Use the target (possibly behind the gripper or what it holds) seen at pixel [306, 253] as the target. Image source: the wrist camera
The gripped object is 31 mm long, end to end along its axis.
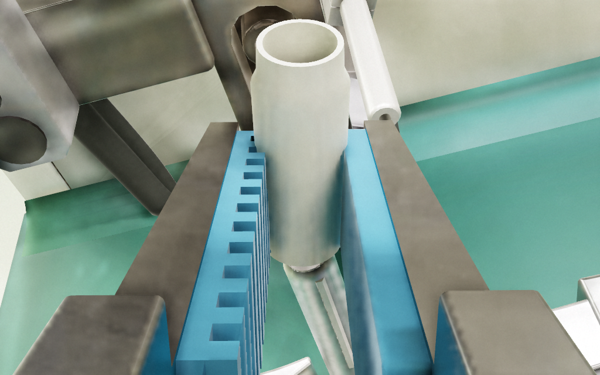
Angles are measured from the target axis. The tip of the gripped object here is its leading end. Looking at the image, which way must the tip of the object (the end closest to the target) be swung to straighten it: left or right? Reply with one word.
right
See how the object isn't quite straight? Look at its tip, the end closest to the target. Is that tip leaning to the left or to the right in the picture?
Left
